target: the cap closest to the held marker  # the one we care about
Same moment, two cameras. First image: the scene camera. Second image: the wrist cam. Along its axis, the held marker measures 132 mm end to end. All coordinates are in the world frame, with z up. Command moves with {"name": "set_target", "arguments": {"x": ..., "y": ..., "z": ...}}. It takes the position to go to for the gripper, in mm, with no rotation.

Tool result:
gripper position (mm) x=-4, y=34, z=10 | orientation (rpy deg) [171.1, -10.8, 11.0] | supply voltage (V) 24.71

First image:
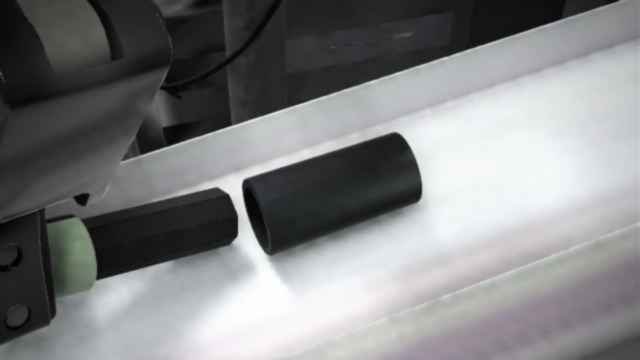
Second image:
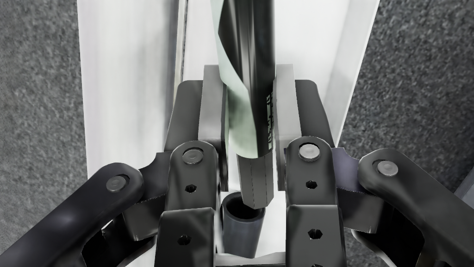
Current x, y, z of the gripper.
x=-4, y=34, z=10
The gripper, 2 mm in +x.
{"name": "set_target", "arguments": {"x": -2, "y": 34, "z": 10}}
